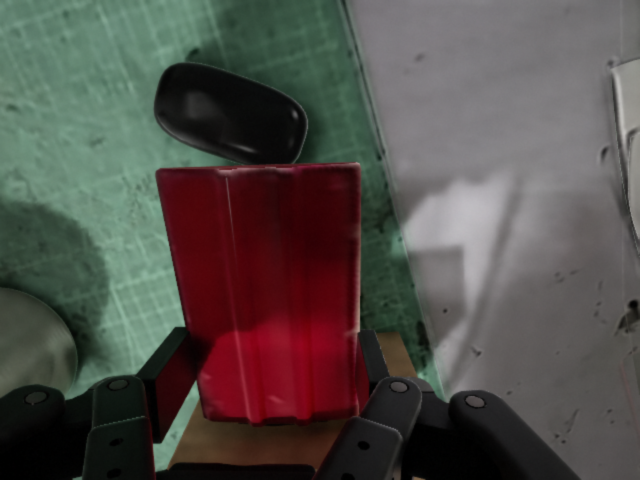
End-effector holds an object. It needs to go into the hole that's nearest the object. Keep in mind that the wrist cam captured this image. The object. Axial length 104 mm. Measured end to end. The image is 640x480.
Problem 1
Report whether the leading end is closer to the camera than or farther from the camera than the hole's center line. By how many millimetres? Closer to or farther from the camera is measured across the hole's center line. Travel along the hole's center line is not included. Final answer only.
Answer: closer, 6.1 mm
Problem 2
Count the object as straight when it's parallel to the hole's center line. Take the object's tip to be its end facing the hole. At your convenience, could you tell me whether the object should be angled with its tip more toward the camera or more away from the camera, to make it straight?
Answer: Toward
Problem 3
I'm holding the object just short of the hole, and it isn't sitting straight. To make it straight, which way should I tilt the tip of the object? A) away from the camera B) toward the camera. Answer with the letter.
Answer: B
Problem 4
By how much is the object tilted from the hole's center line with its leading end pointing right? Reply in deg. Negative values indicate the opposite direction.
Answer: -2.2
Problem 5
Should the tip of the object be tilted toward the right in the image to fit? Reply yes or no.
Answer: yes
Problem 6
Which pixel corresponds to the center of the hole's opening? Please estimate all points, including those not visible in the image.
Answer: [300, 417]
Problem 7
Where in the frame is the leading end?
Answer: [281, 422]
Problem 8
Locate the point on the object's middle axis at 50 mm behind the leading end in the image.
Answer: [271, 318]
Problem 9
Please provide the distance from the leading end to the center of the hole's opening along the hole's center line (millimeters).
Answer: 4.0 mm
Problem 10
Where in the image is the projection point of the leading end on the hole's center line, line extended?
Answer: [299, 409]
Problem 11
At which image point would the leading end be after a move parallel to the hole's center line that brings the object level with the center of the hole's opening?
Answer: [282, 431]
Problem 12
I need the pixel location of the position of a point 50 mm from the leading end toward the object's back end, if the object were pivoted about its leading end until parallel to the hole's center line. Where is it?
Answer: [264, 306]
